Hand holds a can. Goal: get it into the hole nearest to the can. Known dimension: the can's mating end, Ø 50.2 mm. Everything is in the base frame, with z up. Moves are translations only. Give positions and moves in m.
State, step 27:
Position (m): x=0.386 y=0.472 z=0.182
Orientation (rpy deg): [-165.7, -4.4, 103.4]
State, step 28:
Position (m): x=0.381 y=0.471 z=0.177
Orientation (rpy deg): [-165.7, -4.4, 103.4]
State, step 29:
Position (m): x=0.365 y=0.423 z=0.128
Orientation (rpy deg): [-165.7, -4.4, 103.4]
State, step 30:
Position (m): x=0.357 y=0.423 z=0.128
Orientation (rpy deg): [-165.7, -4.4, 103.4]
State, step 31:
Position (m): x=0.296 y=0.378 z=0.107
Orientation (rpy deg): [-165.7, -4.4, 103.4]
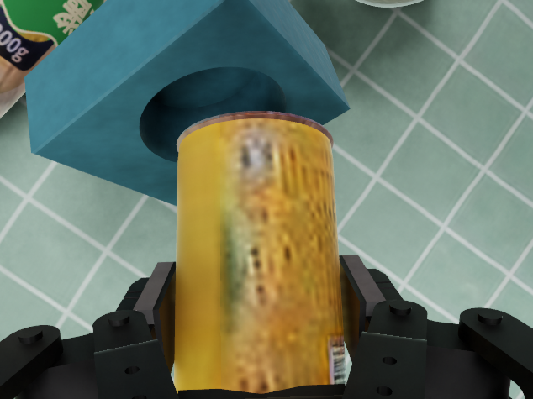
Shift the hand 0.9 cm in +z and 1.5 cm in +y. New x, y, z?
x=0.296 y=0.393 z=0.116
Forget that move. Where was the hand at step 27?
x=0.386 y=0.472 z=0.182
